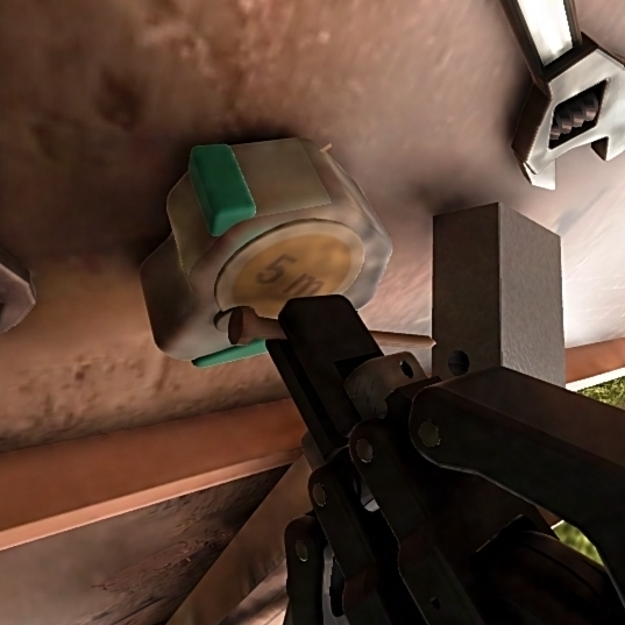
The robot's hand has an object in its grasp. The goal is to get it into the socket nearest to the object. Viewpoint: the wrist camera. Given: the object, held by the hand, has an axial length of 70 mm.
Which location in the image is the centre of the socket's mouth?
x=458, y=363
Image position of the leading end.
x=436, y=343
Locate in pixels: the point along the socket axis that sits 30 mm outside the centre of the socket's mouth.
x=408, y=361
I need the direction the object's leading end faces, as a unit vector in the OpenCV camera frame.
[0.77, 0.14, 0.62]
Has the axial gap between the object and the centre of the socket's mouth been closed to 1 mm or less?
No
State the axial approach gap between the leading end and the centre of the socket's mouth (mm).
19.1
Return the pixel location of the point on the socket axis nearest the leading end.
x=428, y=361
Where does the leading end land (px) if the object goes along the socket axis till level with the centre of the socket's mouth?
x=466, y=346
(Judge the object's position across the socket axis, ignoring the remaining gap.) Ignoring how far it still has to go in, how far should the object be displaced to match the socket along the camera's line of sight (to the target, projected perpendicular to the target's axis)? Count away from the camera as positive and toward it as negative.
+2.8 mm
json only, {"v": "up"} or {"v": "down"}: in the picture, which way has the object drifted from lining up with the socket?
{"v": "up"}
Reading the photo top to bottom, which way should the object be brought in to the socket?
Toward the bottom
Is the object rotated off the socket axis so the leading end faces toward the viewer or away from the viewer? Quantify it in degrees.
11° toward
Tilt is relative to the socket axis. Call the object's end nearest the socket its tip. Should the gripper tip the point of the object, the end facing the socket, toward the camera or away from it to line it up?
Away from it
